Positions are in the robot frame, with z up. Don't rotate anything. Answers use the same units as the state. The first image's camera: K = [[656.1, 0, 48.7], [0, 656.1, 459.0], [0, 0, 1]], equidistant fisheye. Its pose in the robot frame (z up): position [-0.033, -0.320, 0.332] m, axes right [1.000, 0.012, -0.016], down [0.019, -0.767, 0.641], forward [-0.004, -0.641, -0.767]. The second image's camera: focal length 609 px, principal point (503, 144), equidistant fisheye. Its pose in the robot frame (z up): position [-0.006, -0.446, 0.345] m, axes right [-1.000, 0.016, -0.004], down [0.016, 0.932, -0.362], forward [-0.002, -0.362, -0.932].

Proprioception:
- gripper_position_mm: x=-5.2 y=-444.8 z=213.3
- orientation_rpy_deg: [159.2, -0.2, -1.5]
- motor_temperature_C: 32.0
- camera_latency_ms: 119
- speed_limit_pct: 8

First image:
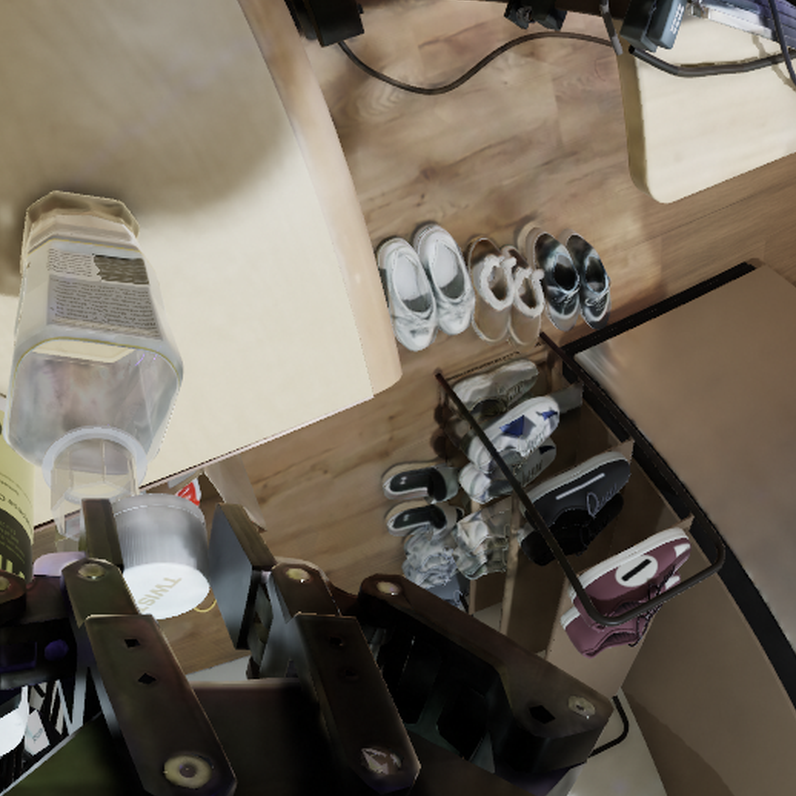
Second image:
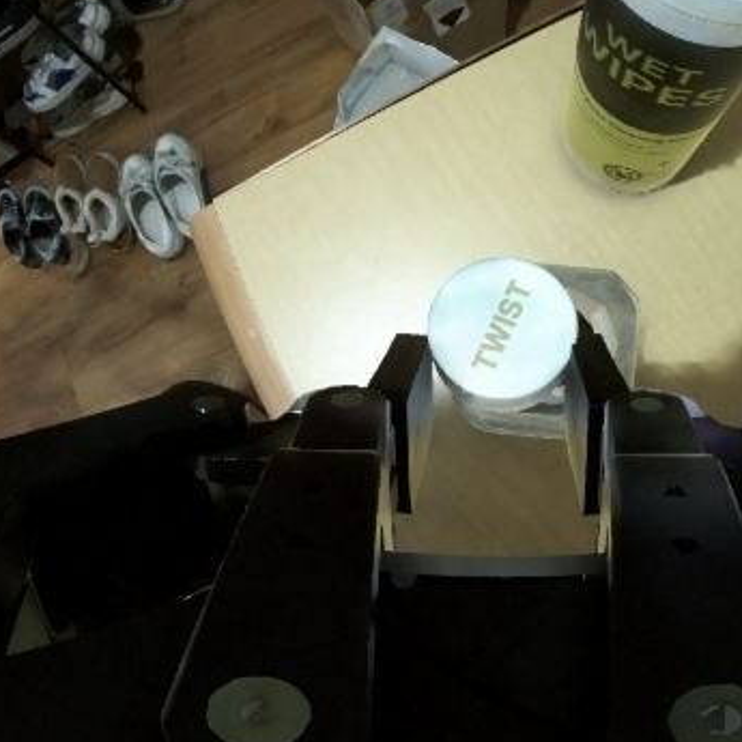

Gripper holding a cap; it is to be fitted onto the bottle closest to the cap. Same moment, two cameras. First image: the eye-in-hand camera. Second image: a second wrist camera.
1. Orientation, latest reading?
[159.2, -0.2, -1.5]
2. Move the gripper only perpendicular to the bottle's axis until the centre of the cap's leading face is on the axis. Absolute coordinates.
x=-19.3 y=-445.5 z=213.3
